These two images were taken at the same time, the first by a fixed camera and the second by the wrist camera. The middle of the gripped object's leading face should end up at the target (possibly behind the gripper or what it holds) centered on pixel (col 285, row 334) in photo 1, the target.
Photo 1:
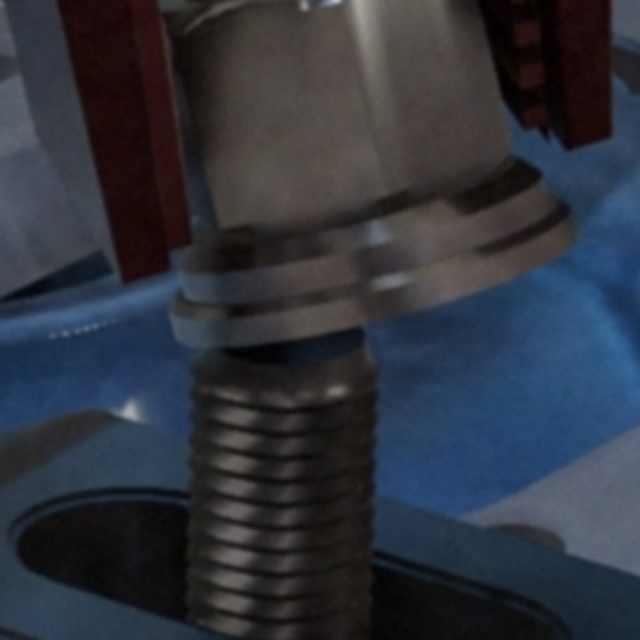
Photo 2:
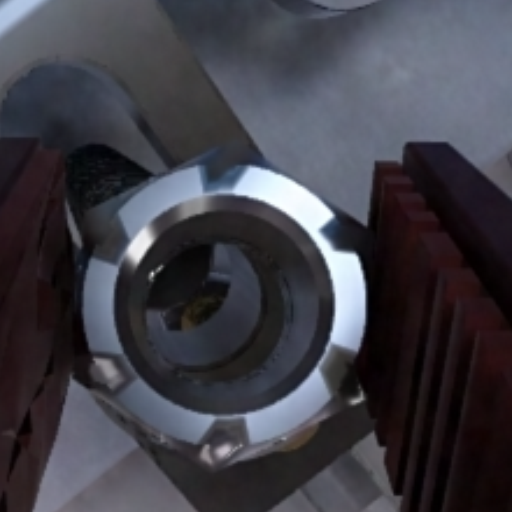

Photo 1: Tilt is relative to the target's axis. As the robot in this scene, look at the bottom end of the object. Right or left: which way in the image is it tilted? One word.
right

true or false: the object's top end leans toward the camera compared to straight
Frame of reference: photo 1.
false

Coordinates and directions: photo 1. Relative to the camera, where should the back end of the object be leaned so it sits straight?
Toward the camera

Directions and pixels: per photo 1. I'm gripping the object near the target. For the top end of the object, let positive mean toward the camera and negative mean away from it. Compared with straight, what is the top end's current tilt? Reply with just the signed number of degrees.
-12

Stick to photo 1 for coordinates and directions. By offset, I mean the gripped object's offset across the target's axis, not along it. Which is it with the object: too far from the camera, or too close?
Too close to the camera, 3.2 mm.

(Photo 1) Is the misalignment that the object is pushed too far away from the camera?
No

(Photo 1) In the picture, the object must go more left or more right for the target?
More left

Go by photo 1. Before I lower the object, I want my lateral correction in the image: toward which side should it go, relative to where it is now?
The left.
